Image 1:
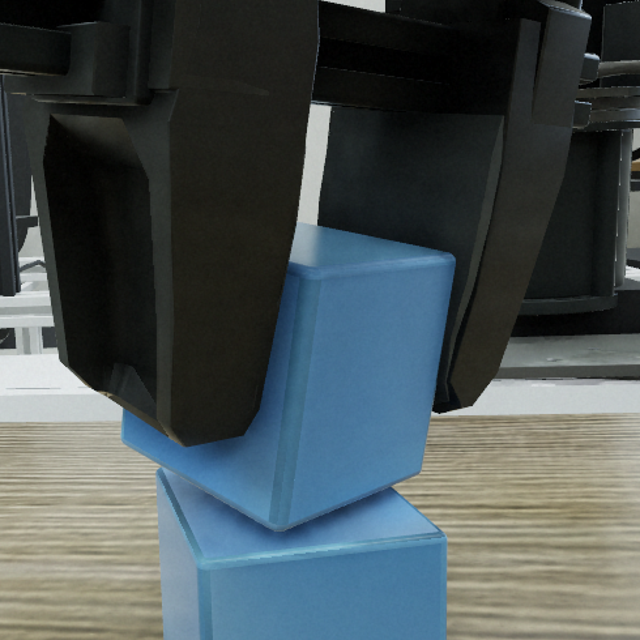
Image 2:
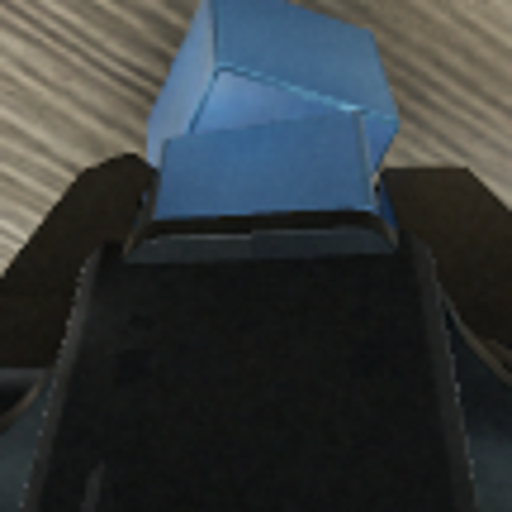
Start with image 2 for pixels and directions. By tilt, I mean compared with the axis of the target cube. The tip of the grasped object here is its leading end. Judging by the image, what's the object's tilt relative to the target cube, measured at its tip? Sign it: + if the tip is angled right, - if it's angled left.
3°
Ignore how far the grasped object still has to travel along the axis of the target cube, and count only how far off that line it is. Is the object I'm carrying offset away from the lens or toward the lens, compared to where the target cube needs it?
It's offset away from the lens.
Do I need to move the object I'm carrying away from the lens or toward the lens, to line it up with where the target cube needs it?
I need to move it toward the lens.
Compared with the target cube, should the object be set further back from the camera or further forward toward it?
Further forward
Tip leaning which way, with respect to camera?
Away from the camera.
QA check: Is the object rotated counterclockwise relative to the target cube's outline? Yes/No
Yes
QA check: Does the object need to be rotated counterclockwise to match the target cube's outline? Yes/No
No
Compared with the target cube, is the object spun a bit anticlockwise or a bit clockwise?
anticlockwise
